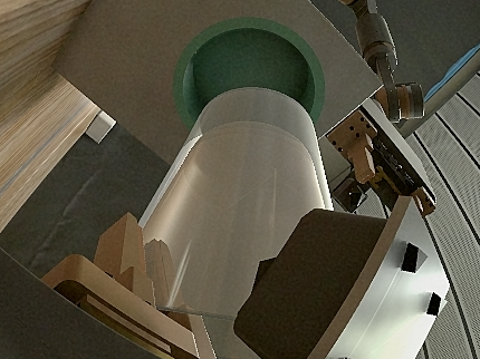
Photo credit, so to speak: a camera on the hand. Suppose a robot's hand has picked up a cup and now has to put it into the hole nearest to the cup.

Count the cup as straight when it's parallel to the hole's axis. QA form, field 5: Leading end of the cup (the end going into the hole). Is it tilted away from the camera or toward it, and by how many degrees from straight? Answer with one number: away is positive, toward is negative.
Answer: -17°

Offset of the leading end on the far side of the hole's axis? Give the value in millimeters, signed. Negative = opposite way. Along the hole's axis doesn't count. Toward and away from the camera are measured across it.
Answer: 16.2

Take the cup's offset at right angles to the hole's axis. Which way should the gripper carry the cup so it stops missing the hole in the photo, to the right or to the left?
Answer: It should carry it to the left.

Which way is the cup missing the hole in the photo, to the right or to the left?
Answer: It's missing it to the right.

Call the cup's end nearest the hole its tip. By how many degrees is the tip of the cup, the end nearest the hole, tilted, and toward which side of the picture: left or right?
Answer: 3° to the right

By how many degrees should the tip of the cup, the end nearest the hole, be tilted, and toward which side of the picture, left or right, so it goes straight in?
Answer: 3° to the left

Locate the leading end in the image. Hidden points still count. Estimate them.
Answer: [256, 130]

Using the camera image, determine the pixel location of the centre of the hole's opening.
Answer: [248, 93]

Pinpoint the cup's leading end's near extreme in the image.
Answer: [259, 85]

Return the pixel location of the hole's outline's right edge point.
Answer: [314, 98]

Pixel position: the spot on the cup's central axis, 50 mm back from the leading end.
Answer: [243, 215]

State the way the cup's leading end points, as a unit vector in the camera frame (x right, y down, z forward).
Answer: [0.21, -0.70, 0.69]

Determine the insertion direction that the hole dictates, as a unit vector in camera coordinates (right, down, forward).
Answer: [0.17, -0.46, 0.87]

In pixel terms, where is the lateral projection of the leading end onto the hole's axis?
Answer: [247, 101]

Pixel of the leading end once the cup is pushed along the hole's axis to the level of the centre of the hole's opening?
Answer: [256, 122]
